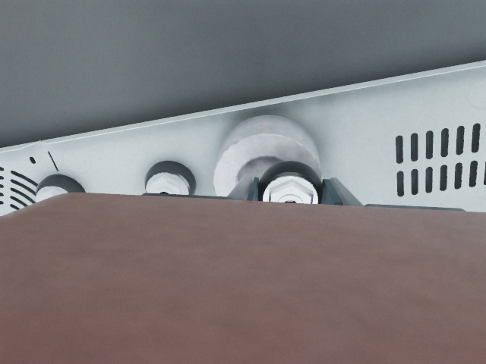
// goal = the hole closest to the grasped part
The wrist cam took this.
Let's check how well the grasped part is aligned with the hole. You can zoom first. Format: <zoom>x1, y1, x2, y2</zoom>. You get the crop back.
<zoom>200, 70, 400, 270</zoom>
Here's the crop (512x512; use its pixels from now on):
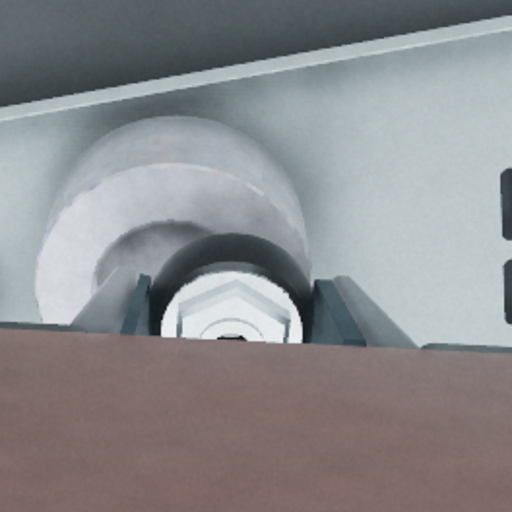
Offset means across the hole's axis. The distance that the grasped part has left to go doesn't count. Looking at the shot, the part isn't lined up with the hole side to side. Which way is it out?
Right
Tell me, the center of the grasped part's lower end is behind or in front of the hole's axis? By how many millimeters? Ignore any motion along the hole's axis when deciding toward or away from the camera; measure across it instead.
5.3 mm in front
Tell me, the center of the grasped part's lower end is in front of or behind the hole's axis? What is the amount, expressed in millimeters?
5.3 mm in front
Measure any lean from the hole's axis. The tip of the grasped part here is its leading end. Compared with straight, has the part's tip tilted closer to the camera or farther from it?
Farther from the camera.
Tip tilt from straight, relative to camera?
3.3° away from the camera.
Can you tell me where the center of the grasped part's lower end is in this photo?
[230, 308]
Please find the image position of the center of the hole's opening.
[172, 293]
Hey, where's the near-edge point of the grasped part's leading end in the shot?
[232, 232]
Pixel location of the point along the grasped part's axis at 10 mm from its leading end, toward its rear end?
[231, 336]
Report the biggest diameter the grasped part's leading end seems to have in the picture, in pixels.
167
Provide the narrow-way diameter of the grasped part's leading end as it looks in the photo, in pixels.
146
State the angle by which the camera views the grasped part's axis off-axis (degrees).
27.8
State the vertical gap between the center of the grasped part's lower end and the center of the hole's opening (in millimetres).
14.3
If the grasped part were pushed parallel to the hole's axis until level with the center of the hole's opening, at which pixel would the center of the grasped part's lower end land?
[229, 270]
